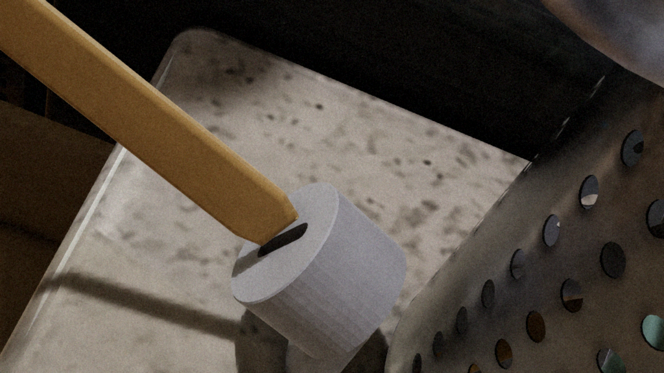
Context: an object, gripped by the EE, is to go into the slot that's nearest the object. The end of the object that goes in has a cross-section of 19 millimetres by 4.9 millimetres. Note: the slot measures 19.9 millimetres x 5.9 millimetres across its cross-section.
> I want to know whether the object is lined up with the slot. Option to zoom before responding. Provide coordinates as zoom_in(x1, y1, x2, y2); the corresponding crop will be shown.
zoom_in(120, 70, 380, 330)
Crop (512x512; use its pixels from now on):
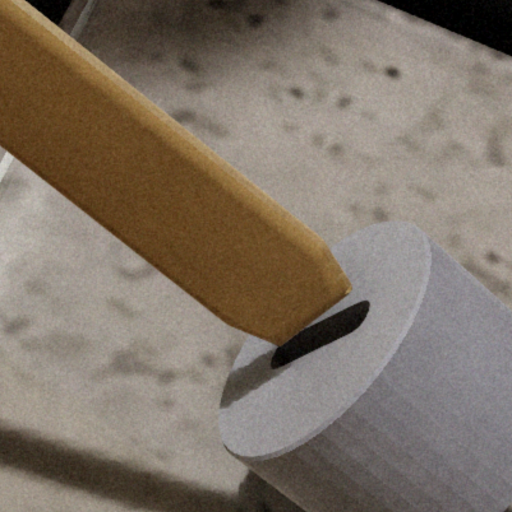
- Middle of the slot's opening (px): [319, 334]
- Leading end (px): [316, 316]
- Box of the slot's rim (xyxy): [270, 300, 369, 369]
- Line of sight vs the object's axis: 66°
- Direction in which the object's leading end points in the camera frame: [0.68, 0.61, 0.42]
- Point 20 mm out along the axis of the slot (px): [214, 248]
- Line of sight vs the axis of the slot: 65°
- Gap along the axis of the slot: 2.9 mm
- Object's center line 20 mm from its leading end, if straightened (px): [210, 228]
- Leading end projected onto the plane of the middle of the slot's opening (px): [331, 329]

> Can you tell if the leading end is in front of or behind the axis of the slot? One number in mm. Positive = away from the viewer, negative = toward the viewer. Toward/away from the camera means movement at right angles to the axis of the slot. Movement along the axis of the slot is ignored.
-1.9

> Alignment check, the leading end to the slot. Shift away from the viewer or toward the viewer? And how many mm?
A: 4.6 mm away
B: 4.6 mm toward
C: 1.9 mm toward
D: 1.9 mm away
D

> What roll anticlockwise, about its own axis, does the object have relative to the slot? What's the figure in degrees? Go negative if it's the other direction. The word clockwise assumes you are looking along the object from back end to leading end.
16

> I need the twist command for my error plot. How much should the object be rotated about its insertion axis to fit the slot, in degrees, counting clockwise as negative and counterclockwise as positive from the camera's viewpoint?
-16°

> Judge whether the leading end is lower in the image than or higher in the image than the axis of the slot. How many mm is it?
1.7 mm higher

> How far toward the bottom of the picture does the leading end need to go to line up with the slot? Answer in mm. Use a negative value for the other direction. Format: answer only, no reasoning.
1.7

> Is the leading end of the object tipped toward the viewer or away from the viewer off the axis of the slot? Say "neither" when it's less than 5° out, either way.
neither
